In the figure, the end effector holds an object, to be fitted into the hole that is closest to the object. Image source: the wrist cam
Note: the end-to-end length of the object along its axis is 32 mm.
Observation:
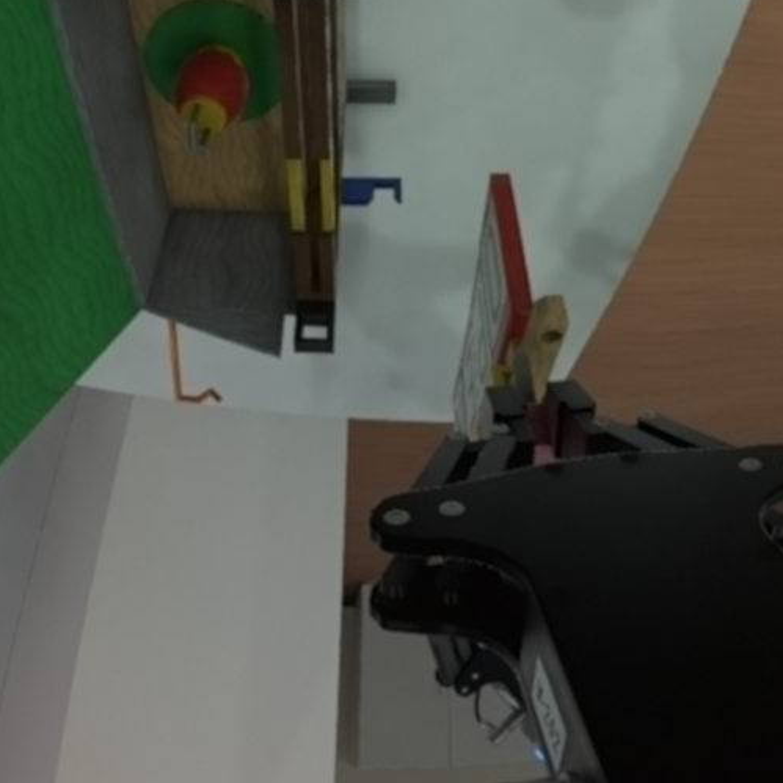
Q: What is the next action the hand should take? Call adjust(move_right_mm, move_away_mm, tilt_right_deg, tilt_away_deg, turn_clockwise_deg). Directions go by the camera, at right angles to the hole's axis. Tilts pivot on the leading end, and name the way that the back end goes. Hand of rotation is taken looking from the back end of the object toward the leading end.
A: adjust(9.2, -1.6, 0, -9, 0)
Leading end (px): (519, 349)
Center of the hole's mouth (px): (550, 336)
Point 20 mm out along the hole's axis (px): (560, 397)
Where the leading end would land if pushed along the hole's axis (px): (518, 345)
